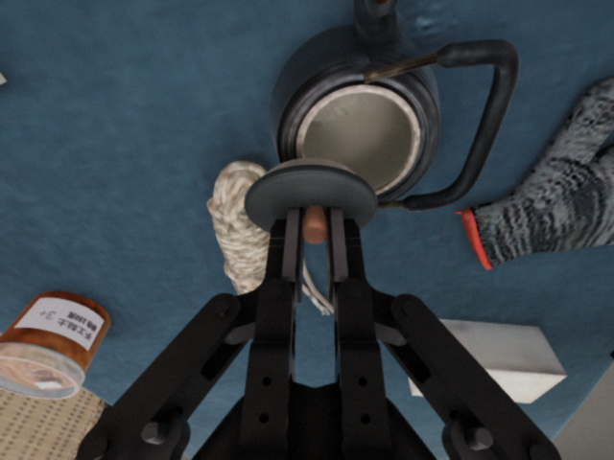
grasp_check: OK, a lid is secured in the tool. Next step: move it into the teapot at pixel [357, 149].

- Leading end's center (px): (310, 190)
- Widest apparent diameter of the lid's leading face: 100 px
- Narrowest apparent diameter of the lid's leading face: 58 px
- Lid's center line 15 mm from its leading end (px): (310, 217)
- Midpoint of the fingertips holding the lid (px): (315, 231)
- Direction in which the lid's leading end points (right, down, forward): [0.01, -0.88, 0.47]
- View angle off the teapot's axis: 27°
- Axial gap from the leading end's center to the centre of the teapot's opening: 13.5 mm
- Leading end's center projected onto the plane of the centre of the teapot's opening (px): (311, 175)
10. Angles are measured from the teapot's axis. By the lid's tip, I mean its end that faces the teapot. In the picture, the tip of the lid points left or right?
right
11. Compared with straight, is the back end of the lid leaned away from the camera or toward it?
Away from the camera
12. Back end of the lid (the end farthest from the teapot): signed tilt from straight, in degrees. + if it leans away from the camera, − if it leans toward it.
21°
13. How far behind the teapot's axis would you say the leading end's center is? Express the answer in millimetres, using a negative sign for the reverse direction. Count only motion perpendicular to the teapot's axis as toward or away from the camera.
+11.7
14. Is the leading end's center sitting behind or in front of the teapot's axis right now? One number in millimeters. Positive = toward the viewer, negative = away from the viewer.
-11.7
